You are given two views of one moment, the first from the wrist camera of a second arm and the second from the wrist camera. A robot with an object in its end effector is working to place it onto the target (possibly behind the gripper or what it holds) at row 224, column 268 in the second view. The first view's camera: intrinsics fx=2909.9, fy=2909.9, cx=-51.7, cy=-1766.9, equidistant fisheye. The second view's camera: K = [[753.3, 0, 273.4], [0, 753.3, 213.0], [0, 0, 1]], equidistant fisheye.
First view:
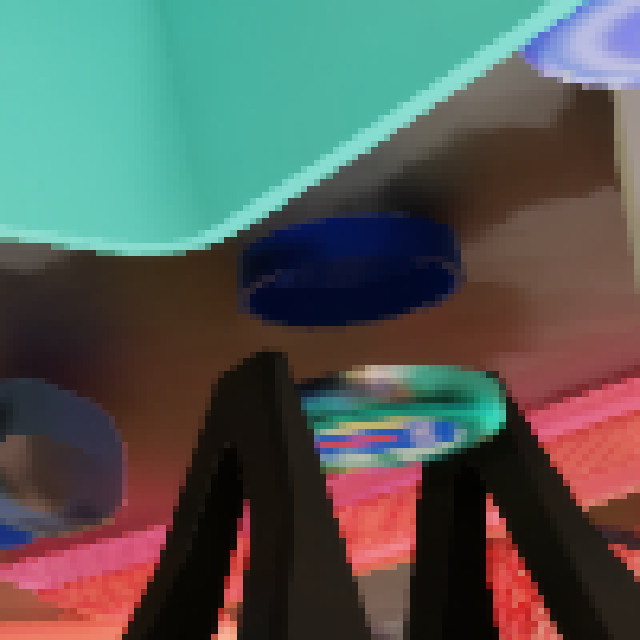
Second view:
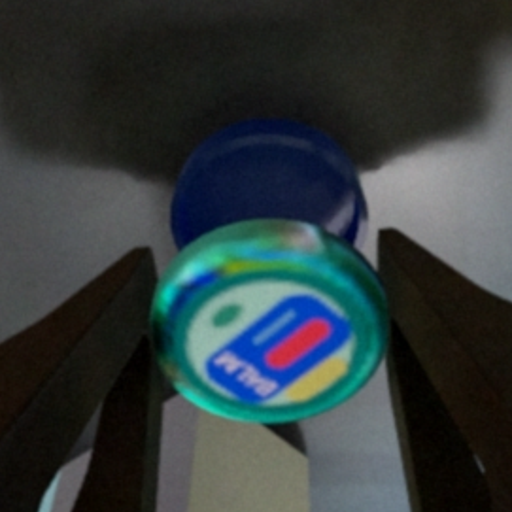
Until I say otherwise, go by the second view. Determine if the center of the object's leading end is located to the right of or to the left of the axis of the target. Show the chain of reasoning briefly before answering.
Leading end at [269, 318], target at [268, 224]
Gap along the axis ≈ 20.2 mm
Pushed straight on, it lands at [271, 244]
Its miss has a component of 3.5 px to the right
Scale that way ≈ 5.72 px/mm
Offset = 3.5 / 5.72 = 0.6 mm
Answer: Right
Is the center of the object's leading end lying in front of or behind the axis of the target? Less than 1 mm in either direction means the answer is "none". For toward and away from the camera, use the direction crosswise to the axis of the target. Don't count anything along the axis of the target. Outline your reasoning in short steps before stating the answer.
The second view: leading end at [269, 318], target at [268, 224]
The first view: leading end at [377, 402], target at [351, 293]
Let g be the gap along the axis, d the offset away from the second view's camera, and s the offset to the right in the second view
s ≈ 0.6 mm
In the second view it looks 14.6 mm out along the axis: 0.55 g + 0.84 d = 14.6
In the first view it looks 18.0 mm out along the axis: 0.95 g - 0.25 d - 0.21 s = 18.0
Solving: g = 20.2 mm, d = 4.2 mm
Answer: Behind
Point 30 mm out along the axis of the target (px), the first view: [369, 468]
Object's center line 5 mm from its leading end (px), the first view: [379, 431]
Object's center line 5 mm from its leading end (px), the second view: [270, 339]
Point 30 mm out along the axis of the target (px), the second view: [265, 340]
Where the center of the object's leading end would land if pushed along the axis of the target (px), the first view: [365, 284]
